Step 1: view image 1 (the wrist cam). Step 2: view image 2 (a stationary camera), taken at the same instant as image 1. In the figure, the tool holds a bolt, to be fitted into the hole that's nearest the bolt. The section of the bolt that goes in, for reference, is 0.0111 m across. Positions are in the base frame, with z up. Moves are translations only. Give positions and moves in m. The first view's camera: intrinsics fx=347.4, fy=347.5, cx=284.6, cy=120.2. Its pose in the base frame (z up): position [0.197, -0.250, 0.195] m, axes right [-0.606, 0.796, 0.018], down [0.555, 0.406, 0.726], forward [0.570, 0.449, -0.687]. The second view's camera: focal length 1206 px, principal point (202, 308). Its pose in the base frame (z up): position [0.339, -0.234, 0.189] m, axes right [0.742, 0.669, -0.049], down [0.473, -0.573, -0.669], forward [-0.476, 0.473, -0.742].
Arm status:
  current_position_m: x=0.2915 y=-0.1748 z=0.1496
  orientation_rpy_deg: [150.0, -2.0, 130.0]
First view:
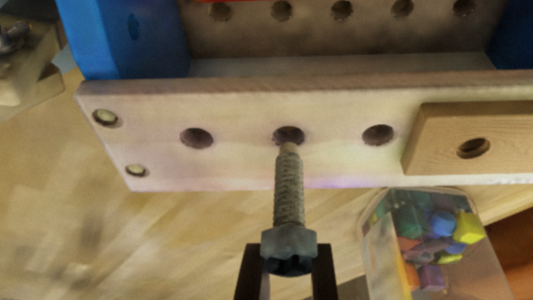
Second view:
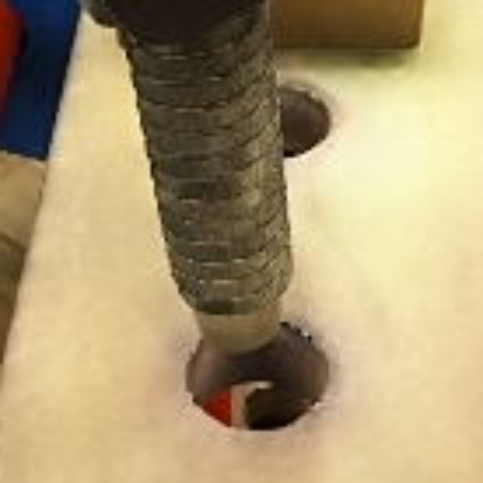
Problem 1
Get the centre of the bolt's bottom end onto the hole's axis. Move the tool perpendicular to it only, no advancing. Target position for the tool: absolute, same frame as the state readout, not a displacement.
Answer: x=0.2928 y=-0.1740 z=0.1496

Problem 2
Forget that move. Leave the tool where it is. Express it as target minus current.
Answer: x=0.0000 y=0.0000 z=0.0000
